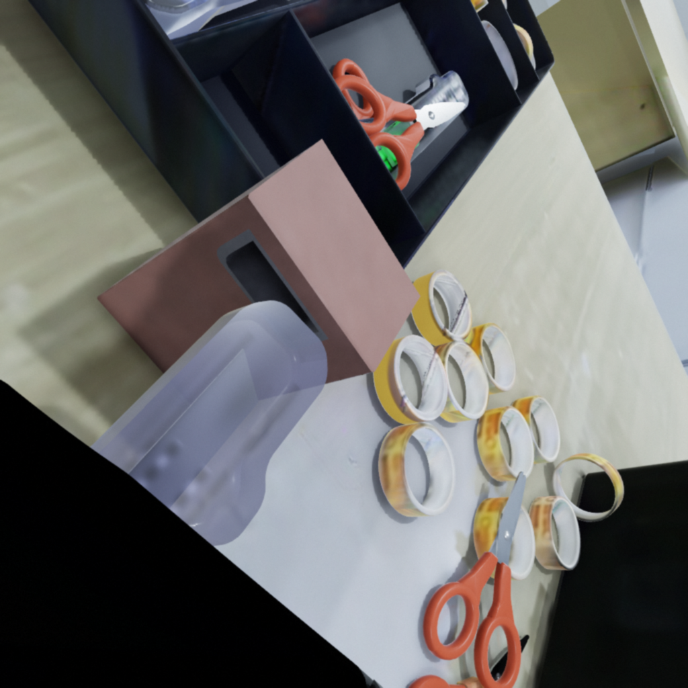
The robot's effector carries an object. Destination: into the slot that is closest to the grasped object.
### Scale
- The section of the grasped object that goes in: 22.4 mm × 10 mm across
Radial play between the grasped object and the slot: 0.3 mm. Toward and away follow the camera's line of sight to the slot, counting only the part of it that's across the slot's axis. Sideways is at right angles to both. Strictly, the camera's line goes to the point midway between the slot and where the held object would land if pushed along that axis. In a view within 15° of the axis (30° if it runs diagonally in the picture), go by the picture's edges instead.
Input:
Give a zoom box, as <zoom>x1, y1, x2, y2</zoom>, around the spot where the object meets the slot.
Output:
<zoom>110, 180, 480, 550</zoom>
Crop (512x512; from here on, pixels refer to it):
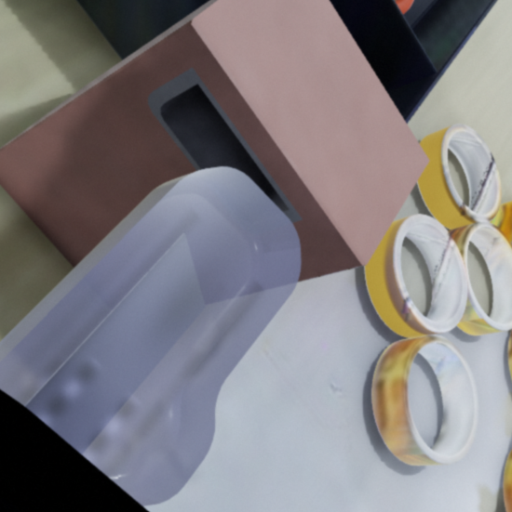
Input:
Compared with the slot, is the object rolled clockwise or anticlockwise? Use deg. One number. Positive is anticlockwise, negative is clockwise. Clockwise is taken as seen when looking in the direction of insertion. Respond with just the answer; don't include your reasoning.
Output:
1
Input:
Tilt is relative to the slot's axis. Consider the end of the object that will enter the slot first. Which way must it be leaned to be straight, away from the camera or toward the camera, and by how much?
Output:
Away from the camera, 13°
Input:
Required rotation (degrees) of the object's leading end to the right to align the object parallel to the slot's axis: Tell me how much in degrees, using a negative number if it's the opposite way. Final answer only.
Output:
0
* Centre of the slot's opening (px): (222, 159)
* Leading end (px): (255, 205)
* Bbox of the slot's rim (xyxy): [154, 83, 289, 225]
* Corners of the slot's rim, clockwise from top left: (154, 108), (197, 83), (289, 209), (243, 225)
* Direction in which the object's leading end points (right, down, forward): [0.53, -0.68, 0.50]
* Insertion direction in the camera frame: [0.42, -0.60, 0.67]
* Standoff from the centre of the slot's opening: 6.6 mm
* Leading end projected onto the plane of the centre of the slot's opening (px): (277, 179)
